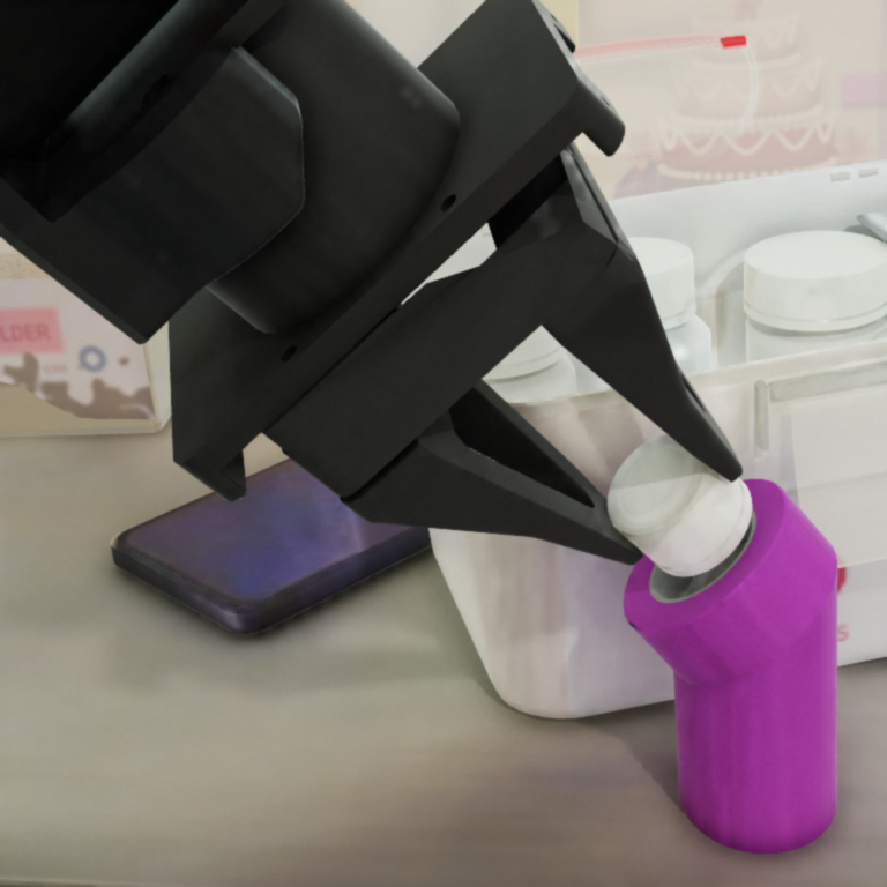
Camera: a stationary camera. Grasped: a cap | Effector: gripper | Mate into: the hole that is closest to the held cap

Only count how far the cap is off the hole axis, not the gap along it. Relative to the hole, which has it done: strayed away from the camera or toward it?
toward
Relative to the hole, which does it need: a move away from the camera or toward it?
away
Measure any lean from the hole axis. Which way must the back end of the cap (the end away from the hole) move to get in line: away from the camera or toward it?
Away from the camera
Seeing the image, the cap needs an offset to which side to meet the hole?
The left
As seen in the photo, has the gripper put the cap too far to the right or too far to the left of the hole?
It has put it too far to the right.
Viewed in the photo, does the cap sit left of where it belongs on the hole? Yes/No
No
